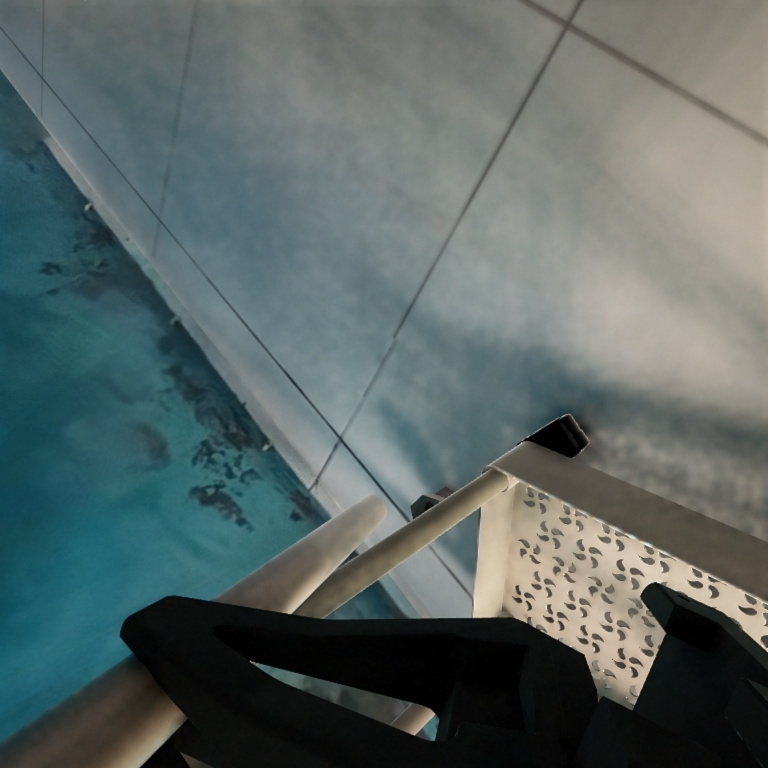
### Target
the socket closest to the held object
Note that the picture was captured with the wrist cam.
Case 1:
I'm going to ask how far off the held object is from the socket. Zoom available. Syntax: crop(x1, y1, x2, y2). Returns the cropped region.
crop(320, 430, 490, 600)
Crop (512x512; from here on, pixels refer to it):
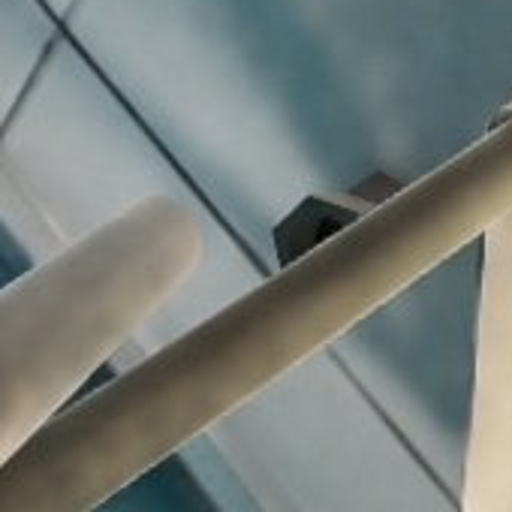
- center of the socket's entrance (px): (319, 246)
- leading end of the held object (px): (156, 241)
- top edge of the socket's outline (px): (319, 213)
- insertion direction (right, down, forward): [0.30, 0.18, 0.94]
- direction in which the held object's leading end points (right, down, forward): [0.20, 0.05, 0.98]
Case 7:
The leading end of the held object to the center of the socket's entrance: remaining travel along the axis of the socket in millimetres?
Unclear when looking along the axis: about 150 to 195 mm. A side view would help.
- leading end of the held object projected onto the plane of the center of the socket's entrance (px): (350, 218)
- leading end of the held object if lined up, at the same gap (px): (109, 284)
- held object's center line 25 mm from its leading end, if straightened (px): (106, 246)
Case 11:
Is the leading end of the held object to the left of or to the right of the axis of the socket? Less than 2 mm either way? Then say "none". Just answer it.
right
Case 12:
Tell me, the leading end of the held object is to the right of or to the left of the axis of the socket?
right
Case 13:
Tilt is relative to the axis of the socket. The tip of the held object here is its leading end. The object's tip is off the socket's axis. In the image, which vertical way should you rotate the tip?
Down
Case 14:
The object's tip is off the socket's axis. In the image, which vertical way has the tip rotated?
Up
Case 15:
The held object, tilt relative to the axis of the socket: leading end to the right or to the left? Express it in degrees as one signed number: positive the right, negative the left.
-6
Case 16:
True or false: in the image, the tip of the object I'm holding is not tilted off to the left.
False
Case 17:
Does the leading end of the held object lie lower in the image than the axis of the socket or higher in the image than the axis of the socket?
higher
